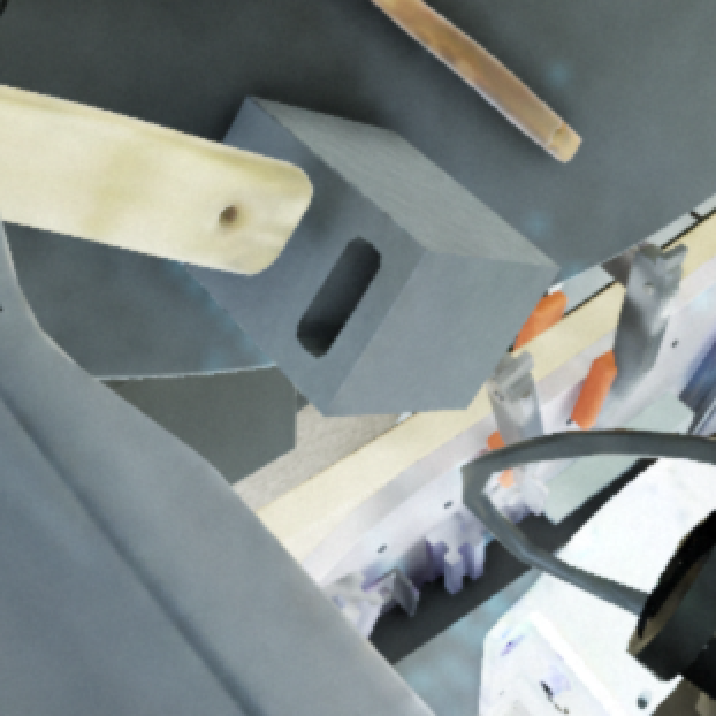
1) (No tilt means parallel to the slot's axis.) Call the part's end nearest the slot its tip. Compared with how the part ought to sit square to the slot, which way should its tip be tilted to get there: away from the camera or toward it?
Away from the camera
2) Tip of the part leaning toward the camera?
Yes
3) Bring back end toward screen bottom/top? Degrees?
Toward screen bottom, 3.5°
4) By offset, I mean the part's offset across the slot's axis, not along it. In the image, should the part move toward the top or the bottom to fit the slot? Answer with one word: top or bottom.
bottom
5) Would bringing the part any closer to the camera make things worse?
No
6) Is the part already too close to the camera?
No
